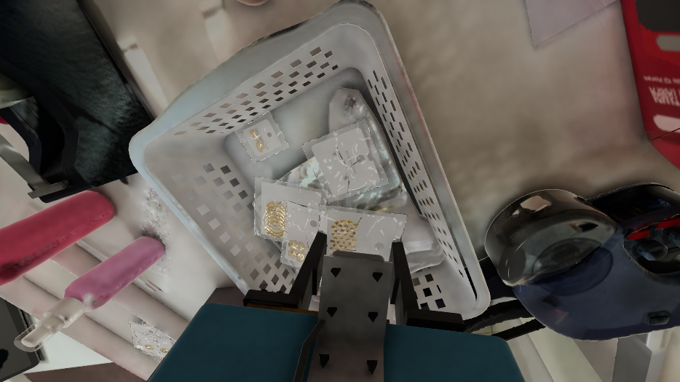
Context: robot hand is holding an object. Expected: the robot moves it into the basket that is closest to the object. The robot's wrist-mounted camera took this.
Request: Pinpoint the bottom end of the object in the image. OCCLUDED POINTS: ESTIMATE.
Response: (362, 245)
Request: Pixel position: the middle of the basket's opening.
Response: (323, 236)
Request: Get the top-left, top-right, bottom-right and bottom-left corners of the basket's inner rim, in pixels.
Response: (134, 151), (366, 6), (484, 308), (301, 353)
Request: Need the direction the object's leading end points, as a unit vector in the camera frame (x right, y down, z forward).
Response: [0.11, -0.47, 0.88]
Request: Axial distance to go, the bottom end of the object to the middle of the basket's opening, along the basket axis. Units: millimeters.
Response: 6.2 mm
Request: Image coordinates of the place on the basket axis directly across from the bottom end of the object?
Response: (321, 240)
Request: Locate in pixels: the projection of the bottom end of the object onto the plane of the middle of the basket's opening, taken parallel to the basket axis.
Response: (363, 240)
